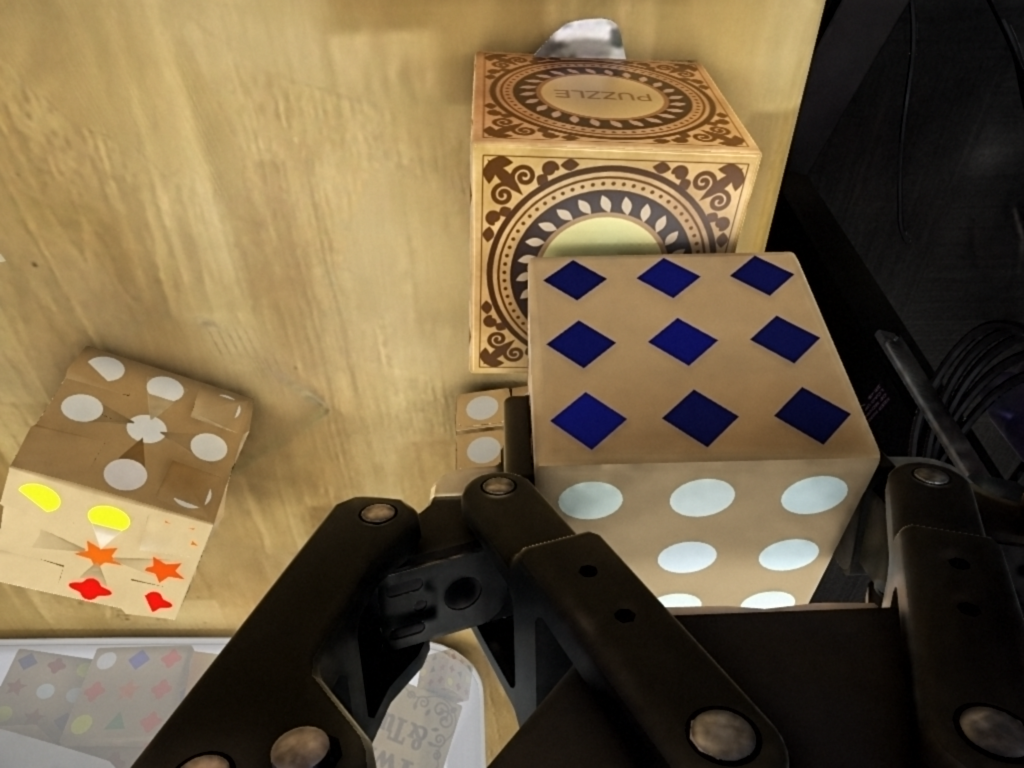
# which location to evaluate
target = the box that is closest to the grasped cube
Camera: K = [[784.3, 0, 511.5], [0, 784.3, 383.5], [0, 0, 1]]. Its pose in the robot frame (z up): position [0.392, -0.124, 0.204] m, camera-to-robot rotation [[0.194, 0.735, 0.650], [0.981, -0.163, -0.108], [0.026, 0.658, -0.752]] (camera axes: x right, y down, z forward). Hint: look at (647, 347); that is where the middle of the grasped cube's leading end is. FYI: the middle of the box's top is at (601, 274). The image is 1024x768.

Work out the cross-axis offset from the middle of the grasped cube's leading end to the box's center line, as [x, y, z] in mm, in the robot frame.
[-19.8, -7.9, 0.0]

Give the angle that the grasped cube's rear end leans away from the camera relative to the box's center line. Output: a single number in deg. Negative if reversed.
5

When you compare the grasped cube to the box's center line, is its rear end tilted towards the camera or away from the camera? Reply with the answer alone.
away

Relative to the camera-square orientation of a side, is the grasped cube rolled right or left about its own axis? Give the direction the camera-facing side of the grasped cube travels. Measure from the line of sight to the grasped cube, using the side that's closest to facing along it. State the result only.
right

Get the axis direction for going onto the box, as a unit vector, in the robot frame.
[0.00, 0.00, -1.00]

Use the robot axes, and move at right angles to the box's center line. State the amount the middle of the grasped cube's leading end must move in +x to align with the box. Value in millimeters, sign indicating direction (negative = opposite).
-20

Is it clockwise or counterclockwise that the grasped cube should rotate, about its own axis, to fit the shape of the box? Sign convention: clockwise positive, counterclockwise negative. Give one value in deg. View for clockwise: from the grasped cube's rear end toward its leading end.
4

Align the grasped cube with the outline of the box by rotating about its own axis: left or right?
right

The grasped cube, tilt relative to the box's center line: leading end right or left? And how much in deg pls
2 degrees right

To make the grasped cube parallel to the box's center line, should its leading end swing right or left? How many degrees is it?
2 degrees left

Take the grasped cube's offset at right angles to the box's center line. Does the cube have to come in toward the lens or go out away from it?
in

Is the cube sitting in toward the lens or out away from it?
out
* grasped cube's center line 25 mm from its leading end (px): (662, 428)
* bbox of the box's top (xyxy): [468, 141, 765, 378]
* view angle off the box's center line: 34 degrees
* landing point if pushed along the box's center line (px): (645, 338)
